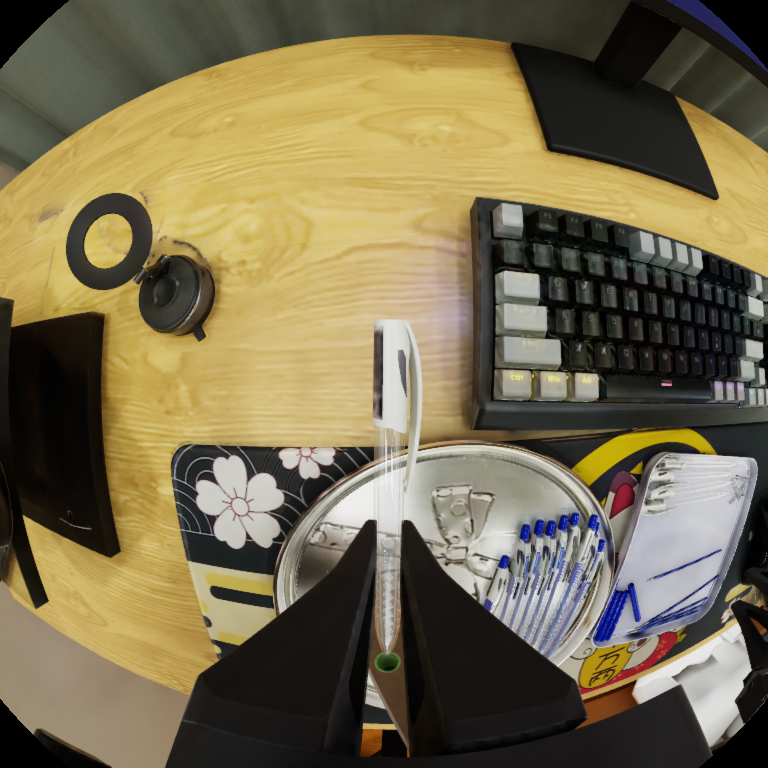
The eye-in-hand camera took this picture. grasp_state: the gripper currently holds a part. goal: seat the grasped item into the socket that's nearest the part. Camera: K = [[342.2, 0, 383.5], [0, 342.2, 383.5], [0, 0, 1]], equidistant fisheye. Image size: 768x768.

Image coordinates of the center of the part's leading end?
(387, 651)

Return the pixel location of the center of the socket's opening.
(387, 661)

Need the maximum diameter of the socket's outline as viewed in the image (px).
22 px

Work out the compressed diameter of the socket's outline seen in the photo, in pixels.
18 px

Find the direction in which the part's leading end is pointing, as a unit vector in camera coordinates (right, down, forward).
[0.00, 0.98, 0.18]

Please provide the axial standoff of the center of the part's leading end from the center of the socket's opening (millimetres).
21.5 mm

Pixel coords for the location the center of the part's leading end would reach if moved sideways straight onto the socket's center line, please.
(383, 642)

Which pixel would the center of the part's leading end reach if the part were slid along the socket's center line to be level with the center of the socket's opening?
(390, 670)

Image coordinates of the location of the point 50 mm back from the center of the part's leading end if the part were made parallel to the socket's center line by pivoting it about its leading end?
(374, 584)

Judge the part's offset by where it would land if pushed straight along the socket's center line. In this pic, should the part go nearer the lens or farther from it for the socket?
Farther

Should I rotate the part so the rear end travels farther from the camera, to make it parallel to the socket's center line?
no

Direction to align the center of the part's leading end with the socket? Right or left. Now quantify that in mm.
left, 0.7 mm

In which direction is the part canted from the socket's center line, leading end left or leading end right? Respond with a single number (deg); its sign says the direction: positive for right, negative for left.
-6.4
